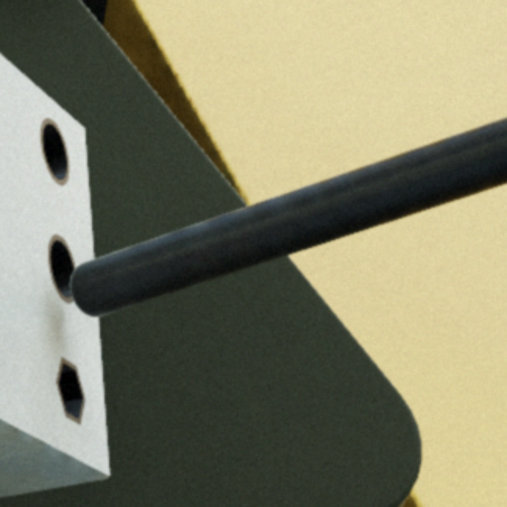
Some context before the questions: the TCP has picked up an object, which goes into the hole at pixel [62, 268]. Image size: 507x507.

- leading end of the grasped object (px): (79, 293)
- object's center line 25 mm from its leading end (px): (199, 253)
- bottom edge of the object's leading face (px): (86, 318)
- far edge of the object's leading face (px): (91, 290)
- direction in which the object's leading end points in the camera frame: [-0.83, 0.27, 0.50]
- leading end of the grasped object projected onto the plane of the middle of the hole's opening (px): (54, 299)
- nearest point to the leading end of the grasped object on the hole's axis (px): (87, 263)
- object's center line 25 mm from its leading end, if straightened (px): (211, 265)
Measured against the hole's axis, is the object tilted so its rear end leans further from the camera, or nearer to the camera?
nearer
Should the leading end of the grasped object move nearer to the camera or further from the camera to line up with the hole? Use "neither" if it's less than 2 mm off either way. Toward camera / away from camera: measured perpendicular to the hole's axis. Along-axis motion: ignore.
further
